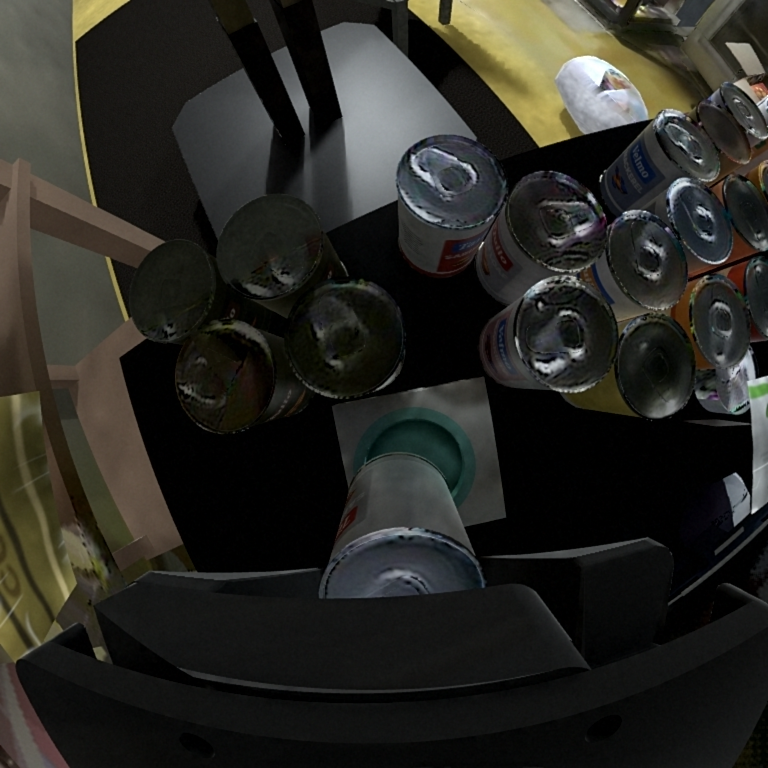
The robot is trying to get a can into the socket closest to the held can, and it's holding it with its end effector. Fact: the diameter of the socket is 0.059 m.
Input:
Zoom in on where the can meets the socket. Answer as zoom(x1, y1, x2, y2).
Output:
zoom(240, 320, 570, 650)
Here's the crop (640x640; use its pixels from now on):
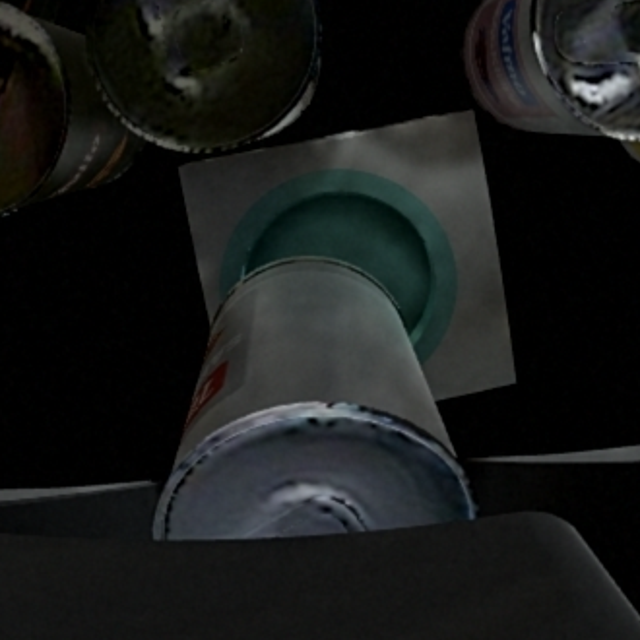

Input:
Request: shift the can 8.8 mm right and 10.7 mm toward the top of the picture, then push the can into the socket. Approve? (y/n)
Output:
No. Swing the can's tail end 5° toward the top of the picture, pivoting on its leading end. Then make that move, and guide it straight in.
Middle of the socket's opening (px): (338, 288)
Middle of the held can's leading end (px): (307, 351)
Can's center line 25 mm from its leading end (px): (310, 391)
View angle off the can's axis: 22°
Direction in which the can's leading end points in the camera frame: [0.02, -0.09, 1.00]

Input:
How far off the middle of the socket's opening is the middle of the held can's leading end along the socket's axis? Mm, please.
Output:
Hard to tell when looking along the axis: probably 17 to 41 mm. A look from the side would help.
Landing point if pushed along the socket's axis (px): (309, 322)
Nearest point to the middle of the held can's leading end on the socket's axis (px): (341, 313)
